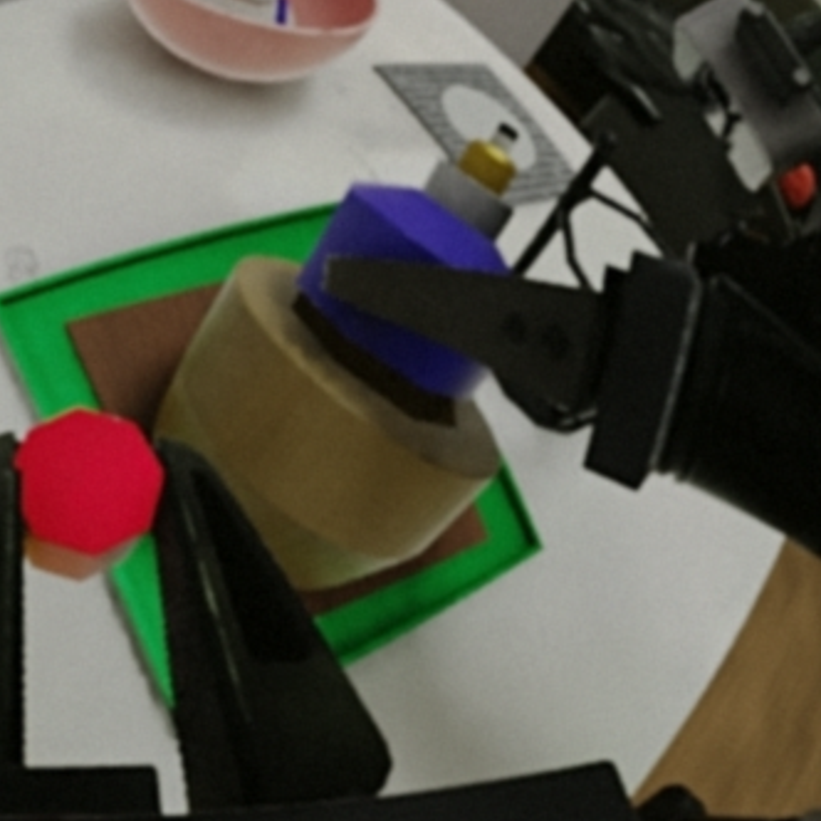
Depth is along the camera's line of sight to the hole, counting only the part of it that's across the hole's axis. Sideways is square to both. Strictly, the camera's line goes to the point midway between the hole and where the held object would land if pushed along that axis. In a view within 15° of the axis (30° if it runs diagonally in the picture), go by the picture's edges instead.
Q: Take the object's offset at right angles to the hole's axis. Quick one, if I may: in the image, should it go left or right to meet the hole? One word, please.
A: right
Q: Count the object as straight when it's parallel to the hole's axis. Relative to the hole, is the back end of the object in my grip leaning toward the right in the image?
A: No
